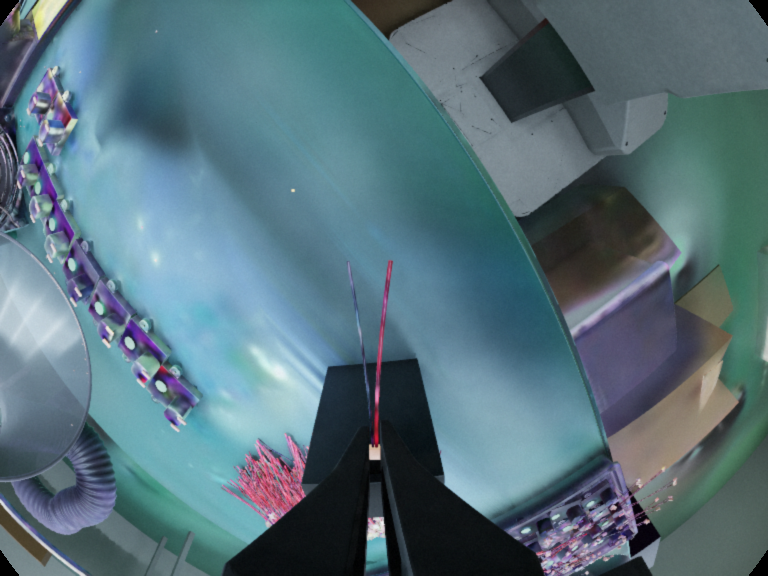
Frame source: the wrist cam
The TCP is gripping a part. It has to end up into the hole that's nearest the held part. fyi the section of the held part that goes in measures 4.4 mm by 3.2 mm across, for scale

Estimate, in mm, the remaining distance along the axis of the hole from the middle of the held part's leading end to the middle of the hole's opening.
8 mm

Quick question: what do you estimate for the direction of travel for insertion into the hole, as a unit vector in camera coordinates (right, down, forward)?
[0.10, 0.95, 0.31]

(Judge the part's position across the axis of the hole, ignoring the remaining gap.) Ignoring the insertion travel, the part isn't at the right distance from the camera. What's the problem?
It's too close to the camera.

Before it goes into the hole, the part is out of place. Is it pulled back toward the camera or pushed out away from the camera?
Pulled back

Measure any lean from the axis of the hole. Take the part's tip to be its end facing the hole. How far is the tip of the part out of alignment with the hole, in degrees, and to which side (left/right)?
6 degrees, left

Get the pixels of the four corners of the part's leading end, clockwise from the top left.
[369, 454], [381, 454], [381, 460], [369, 460]

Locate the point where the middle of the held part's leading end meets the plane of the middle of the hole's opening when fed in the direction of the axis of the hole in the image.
[377, 470]

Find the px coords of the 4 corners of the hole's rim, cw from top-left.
[365, 461], [386, 459], [386, 473], [364, 474]

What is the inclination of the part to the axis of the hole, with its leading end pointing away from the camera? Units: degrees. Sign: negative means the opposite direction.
0

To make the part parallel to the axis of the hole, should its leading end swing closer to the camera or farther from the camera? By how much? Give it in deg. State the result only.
0°

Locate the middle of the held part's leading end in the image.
[375, 457]

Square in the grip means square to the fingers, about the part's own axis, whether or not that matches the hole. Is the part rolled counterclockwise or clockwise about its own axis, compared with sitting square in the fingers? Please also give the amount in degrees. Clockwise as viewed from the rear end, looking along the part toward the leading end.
Can't tell exactly from this view: somewhere between 27° clockwise and 2° counterclockwise. I'd look again from closer, or from another side.

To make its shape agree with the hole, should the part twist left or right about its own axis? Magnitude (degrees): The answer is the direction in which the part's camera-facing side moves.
Can't tell exactly from this view: somewhere between 16° left and 13° right. I'd look again from closer, or from another side.

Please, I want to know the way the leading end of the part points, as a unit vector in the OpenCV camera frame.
[0.00, 0.96, 0.28]

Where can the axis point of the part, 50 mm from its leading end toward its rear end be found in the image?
[372, 337]

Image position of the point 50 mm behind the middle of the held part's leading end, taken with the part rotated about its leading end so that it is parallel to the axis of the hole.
[355, 340]

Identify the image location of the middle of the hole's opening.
[375, 467]
